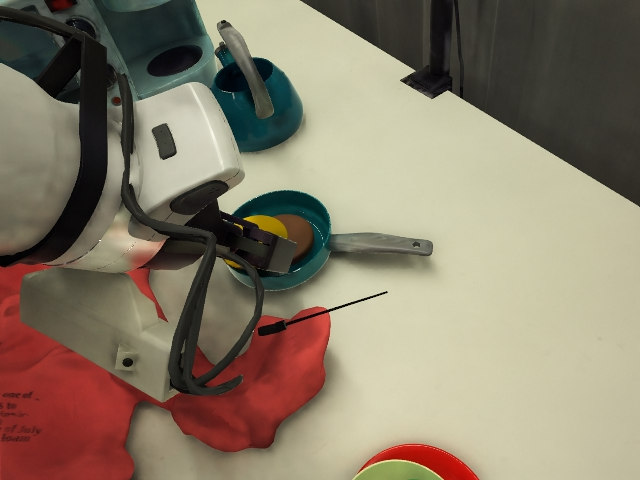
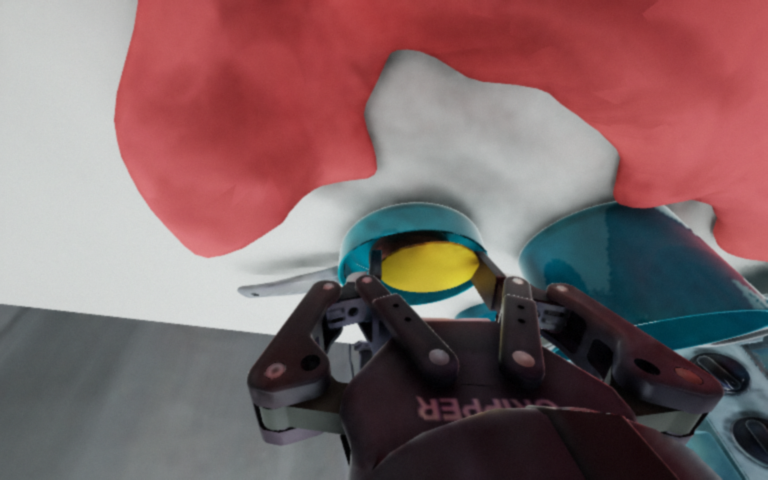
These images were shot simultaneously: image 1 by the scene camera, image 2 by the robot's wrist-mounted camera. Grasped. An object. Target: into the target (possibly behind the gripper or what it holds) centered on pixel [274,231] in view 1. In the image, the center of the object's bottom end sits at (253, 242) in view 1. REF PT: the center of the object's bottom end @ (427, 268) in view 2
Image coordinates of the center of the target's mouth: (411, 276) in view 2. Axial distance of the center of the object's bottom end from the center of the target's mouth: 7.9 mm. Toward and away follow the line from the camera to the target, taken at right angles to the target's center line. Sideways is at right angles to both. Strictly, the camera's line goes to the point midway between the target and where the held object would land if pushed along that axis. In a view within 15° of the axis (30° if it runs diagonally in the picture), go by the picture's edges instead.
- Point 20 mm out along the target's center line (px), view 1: (269, 217)
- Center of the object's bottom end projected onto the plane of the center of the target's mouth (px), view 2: (425, 258)
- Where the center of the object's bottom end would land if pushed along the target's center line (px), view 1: (256, 247)
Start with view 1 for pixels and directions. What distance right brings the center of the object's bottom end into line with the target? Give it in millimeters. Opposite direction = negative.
+22.7
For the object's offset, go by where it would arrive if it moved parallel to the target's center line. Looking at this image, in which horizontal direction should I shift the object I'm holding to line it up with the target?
To the right.
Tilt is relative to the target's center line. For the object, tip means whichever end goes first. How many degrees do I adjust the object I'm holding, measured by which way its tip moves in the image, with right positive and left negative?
2°
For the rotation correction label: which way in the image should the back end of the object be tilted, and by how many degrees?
Left, 2°
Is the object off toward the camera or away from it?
toward
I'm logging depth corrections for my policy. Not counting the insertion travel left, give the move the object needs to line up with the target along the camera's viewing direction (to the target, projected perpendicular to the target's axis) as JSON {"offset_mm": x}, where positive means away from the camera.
{"offset_mm": 10.9}
